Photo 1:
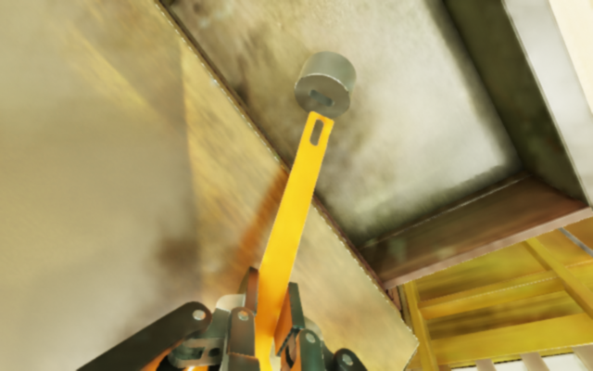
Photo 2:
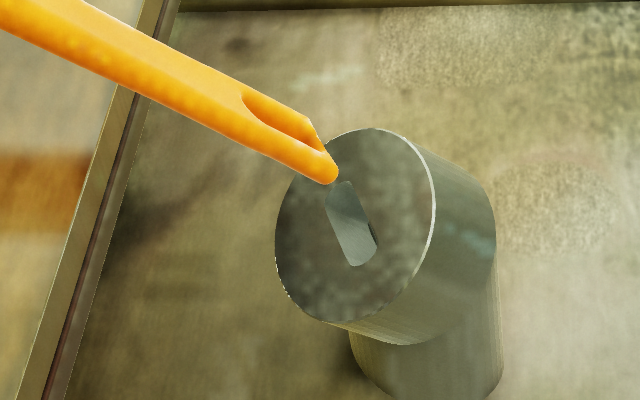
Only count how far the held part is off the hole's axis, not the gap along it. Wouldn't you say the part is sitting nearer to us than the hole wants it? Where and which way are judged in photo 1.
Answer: Yes
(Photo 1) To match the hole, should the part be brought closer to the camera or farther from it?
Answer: Farther
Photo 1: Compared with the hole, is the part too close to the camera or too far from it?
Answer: Too close
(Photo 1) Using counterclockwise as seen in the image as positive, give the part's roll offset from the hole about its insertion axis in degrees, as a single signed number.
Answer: 5.5
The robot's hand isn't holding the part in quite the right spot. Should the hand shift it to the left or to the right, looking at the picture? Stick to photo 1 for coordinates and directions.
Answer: It should shift it to the left.
